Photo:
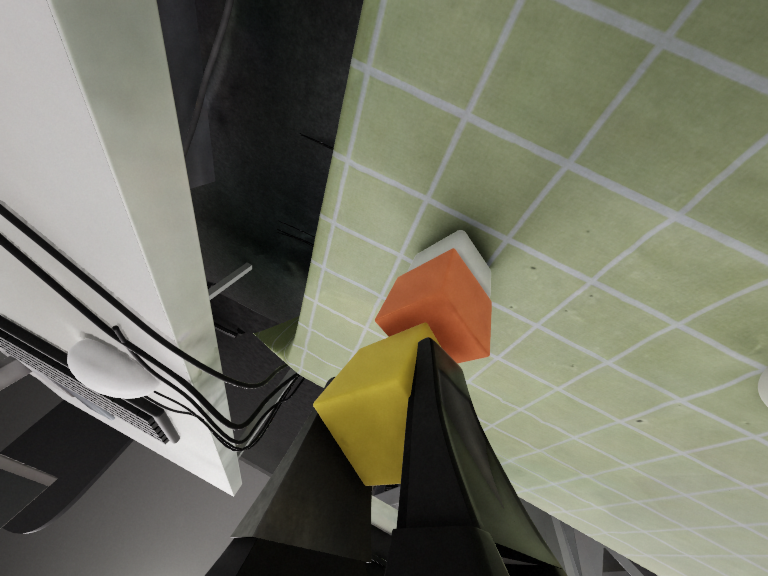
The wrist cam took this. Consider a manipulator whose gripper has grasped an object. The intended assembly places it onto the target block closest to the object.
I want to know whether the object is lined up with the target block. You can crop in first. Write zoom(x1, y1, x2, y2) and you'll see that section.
zoom(310, 280, 570, 540)
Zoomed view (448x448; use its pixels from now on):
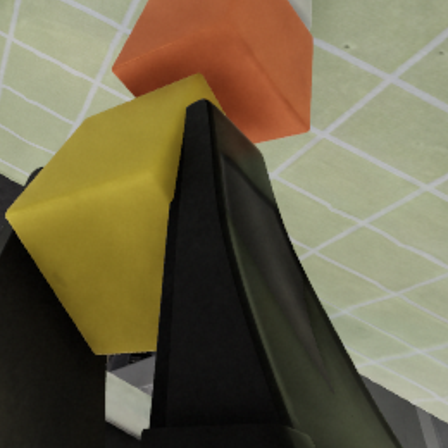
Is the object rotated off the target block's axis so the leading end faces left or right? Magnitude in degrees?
Right, 4°
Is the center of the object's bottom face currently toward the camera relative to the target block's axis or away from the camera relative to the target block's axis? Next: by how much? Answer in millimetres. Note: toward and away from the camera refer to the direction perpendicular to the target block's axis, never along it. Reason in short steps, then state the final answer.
Leading end at [173, 154], target block at [204, 100]
Gap along the axis ≈ 9.3 mm
Pushed straight on, it lands at [182, 125]
Its miss has a component of 29.9 px away from the camera
Scale that way ≈ 2.67 px/mm
Offset = 29.9 / 2.67 = 11.2 mm
=> Away, 11.2 mm
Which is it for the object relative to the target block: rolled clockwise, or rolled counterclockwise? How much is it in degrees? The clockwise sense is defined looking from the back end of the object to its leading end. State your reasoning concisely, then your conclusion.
Across its leading end, its midline runs from [138, 95] to [207, 211]
Matched to the target block, that would run from [136, 96] to [209, 211]
So it's rolled about 2° clockwise
=> Clockwise, 2°
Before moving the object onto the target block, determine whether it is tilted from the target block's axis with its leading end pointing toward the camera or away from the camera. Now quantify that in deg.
Away, 16°
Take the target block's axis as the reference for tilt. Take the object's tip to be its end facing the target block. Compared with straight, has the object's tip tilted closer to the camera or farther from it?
Farther from the camera.
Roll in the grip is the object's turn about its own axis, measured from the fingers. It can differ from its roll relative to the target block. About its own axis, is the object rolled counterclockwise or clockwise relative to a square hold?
Clockwise
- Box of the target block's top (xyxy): [107, 19, 312, 160]
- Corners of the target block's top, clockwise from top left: [107, 70], [225, 19], [312, 134], [188, 160]
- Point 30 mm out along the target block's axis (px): [173, 215]
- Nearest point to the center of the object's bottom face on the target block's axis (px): [196, 130]
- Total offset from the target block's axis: 11.7 mm
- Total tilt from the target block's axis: 17°
